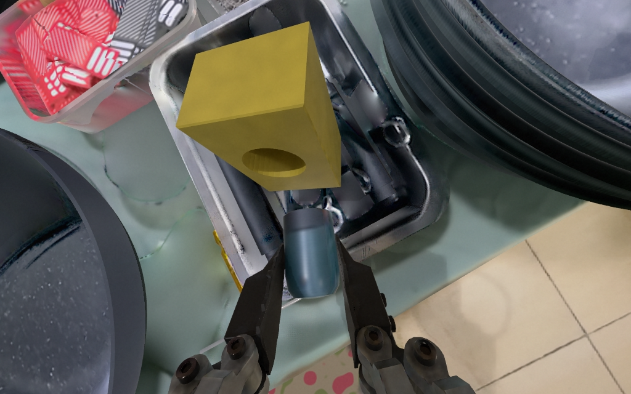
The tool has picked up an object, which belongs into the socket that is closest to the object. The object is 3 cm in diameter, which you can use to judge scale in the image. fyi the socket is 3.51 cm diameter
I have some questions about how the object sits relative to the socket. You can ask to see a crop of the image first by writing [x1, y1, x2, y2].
[160, 100, 420, 360]
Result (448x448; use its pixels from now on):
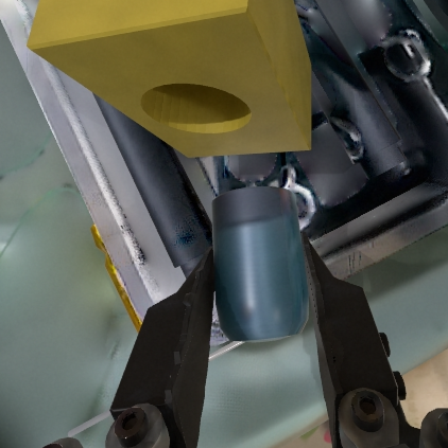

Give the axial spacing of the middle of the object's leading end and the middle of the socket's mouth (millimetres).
24.0 mm

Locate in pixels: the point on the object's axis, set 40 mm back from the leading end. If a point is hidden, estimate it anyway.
(264, 320)

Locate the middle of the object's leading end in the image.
(253, 199)

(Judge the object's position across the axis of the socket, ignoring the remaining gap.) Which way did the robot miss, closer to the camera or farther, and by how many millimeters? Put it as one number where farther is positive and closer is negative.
+17.2 mm

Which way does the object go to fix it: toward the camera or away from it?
Toward the camera, 17.2 mm.

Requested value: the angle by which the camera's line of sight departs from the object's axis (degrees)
74°

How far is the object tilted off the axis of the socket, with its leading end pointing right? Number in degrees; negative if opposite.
-7

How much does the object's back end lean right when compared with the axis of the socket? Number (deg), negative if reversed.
7

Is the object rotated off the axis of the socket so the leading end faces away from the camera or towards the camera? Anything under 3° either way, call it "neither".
away

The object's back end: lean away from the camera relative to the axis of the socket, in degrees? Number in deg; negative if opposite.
-5

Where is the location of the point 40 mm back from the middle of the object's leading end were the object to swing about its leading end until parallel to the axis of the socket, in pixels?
(247, 320)

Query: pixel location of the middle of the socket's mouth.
(197, 112)

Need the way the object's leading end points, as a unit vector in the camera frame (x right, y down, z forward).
[-0.10, -0.93, 0.36]

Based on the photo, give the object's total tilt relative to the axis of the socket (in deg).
9°
